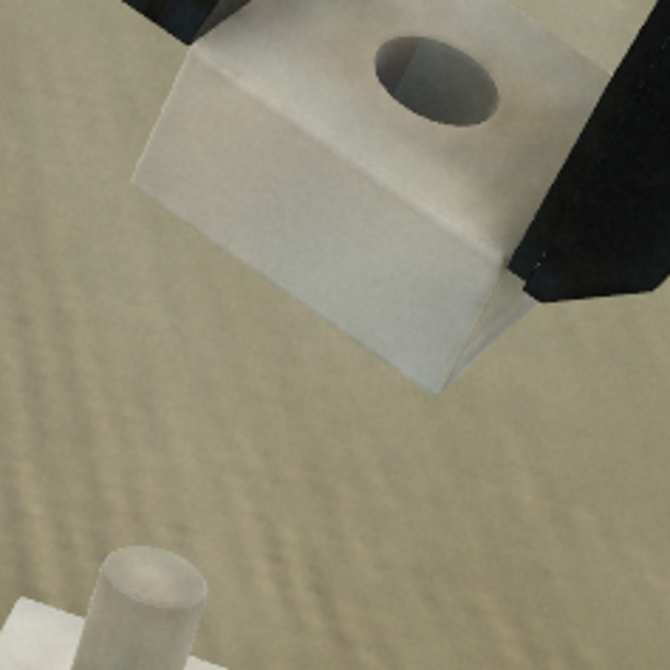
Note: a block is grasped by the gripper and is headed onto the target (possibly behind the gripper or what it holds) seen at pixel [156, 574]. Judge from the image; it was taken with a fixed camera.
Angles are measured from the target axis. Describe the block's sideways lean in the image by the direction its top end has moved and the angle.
Right, 7°

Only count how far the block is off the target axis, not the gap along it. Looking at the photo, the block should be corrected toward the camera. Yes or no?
Yes

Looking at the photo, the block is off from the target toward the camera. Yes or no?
No

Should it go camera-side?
Yes.

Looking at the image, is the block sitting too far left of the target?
No

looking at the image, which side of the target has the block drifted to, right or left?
right

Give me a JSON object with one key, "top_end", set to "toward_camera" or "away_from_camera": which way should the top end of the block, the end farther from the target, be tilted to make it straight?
{"top_end": "away_from_camera"}
